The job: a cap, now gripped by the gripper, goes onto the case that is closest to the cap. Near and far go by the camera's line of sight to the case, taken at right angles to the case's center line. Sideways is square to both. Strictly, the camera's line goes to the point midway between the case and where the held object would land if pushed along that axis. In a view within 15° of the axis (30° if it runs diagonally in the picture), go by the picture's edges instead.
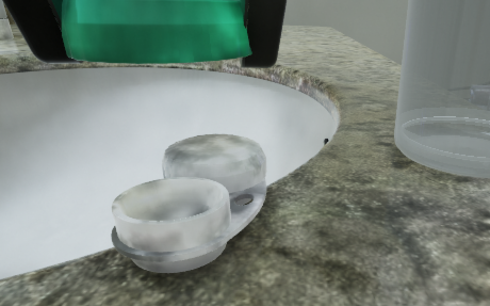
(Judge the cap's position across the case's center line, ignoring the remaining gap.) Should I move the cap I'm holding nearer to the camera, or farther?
I should move it farther.

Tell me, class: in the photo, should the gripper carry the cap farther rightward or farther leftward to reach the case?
It should carry it farther leftward.

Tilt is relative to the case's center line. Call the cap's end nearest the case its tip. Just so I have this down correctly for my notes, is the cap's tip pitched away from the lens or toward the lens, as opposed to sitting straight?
Toward
